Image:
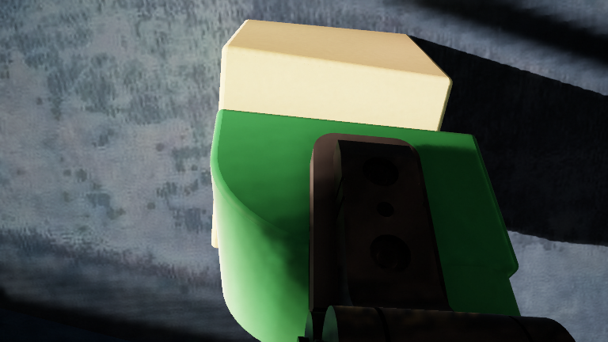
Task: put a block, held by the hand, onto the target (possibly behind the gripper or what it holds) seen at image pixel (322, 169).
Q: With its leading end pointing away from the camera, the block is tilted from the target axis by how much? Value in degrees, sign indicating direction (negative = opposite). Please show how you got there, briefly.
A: Leading end at [330, 198]
10 mm back along its center line: [332, 227]
If it were straight, that would be at [333, 216]
The difference has a component of 12.8 px away from the camera
At about 3.05 px/mm, that's 12.8 / 3.05 = 4.2 mm
Its back end leans asin(4.2 / 10) = 25° that way, so its leading end points toward the camera
Answer: -25
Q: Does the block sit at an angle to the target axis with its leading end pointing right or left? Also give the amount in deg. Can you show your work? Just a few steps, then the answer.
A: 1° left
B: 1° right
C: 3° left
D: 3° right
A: Leading end at [330, 198]
10 mm back along its center line: [332, 227]
If it were straight, that would be at [333, 216]
The difference has a component of 2.1 px left
At about 3.63 px/mm, that's 2.1 / 3.63 = 0.6 mm
Its back end leans asin(0.6 / 10) = 3° that way, so its leading end points right
Answer: D
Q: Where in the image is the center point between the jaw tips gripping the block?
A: [334, 234]
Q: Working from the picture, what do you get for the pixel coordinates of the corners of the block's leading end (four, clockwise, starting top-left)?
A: [217, 105], [481, 123], [402, 256], [226, 249]
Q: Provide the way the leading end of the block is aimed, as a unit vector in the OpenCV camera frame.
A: [-0.01, -0.78, 0.62]
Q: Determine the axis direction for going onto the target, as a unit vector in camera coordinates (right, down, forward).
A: [-0.01, -0.45, 0.89]
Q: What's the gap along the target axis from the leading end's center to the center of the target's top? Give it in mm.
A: 18.0 mm
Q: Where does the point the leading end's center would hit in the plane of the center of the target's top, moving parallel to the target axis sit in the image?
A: [327, 170]
